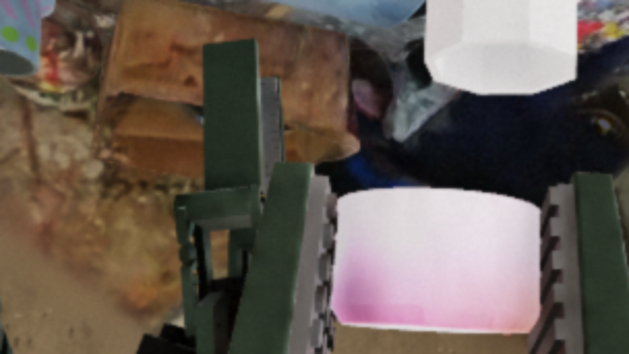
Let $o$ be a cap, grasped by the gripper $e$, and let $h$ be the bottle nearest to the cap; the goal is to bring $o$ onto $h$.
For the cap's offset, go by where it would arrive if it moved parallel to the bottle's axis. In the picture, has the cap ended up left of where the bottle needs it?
Yes
